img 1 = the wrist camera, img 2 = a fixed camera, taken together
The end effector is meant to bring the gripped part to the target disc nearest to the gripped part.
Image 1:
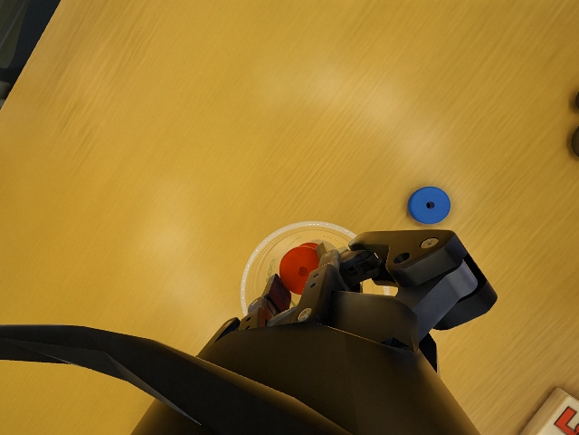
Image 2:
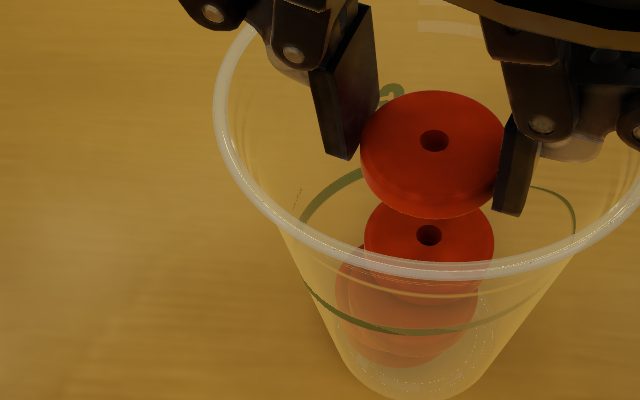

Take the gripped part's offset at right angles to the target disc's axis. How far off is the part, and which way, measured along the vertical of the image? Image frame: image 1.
1.1 mm toward the top

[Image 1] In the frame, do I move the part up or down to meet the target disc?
down

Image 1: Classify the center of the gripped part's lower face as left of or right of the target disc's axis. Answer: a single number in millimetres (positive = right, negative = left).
-3.1

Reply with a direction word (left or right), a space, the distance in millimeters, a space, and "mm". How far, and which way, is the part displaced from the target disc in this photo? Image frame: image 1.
left 3.1 mm

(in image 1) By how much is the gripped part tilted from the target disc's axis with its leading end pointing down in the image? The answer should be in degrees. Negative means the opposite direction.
-0.9

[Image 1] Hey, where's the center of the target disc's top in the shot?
(309, 263)

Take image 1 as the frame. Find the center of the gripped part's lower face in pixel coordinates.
(303, 268)

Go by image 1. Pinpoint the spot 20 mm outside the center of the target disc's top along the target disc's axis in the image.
(308, 267)

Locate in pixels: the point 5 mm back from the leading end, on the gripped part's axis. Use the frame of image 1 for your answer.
(303, 270)

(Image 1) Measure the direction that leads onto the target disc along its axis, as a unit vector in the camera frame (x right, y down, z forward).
[0.16, 0.01, 0.99]

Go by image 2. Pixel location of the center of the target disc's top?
(429, 234)

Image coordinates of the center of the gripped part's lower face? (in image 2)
(432, 163)

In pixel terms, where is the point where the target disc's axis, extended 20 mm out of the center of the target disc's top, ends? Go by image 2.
(433, 192)

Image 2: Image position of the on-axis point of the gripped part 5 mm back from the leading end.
(433, 151)

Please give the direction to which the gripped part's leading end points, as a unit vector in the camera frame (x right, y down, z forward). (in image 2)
[0.06, 0.60, 0.80]

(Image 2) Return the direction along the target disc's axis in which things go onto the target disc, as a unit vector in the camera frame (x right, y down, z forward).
[0.05, 0.61, 0.79]

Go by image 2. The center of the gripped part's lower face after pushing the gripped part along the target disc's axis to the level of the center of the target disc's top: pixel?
(426, 225)

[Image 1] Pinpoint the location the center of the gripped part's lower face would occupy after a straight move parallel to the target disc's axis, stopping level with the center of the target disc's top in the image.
(306, 261)
